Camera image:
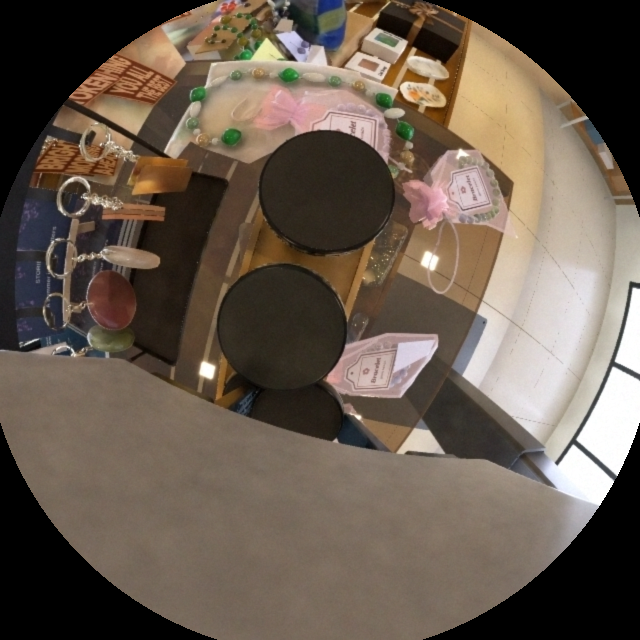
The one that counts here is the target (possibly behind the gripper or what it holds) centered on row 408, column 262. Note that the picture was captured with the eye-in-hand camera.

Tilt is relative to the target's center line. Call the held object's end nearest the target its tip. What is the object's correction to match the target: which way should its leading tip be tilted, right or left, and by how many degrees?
Left, 4 degrees
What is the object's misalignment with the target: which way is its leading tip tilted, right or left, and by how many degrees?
Right, 4 degrees
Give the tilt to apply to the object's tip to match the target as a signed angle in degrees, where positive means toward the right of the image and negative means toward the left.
-4°
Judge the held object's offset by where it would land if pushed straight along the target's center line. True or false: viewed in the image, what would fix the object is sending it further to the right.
False
